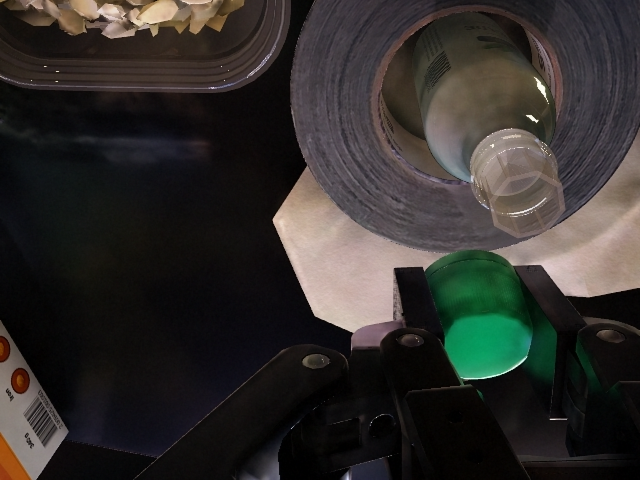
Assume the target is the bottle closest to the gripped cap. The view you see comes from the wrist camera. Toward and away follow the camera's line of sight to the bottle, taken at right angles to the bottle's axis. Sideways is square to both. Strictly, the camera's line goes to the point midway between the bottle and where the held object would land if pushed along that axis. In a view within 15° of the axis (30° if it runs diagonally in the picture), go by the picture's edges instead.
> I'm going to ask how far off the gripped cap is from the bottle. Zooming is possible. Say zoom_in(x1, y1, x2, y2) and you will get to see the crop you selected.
zoom_in(330, 100, 640, 410)
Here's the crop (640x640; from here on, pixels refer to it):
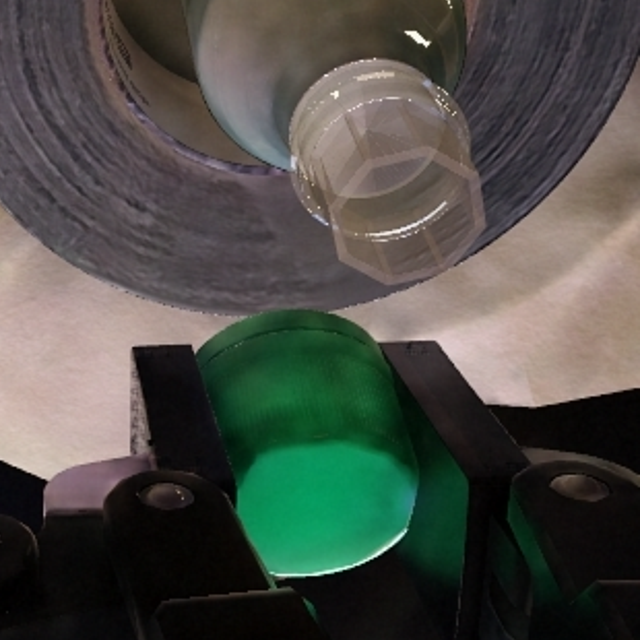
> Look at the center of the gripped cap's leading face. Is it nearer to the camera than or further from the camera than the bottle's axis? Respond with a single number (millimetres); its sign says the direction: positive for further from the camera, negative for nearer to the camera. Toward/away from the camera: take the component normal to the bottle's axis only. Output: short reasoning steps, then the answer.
Leading end at [282, 383], bottle at [407, 218]
Gap along the axis ≈ 22.3 mm
Pushed straight on, it lands at [262, 294]
Its miss has a component of 27.9 px further from the camera
Scale that way ≈ 6.33 px/mm
Offset = 27.9 / 6.33 = 4.4 mm
So: 4.4
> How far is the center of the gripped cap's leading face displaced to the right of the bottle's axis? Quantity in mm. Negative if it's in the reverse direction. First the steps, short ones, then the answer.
Leading end at [282, 383], bottle at [407, 218]
Gap along the axis ≈ 22.3 mm
Pushed straight on, it lands at [262, 294]
Its miss has a component of 161.5 px to the left
Scale that way ≈ 7.55 px/mm
Offset = 161.5 / 7.55 = 21.4 mm
So: -21.4
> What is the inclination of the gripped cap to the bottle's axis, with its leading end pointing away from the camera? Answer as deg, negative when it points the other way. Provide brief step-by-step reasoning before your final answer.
Leading end at [282, 383]
20 mm back along its center line: [310, 507]
If it were straight, that would be at [305, 483]
The difference has a component of 27.7 px further from the camera
At about 7.06 px/mm, that's 27.7 / 7.06 = 3.9 mm
Its tail end leans asin(3.9 / 20) = 11° that way, so its leading end points nearer to the camera
So: -11
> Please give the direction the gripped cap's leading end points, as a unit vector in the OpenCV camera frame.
[0.02, -0.65, 0.76]
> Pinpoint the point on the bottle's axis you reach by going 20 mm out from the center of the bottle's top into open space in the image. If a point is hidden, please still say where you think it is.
[441, 292]
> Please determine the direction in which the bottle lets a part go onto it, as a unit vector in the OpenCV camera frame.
[0.07, -0.50, 0.86]
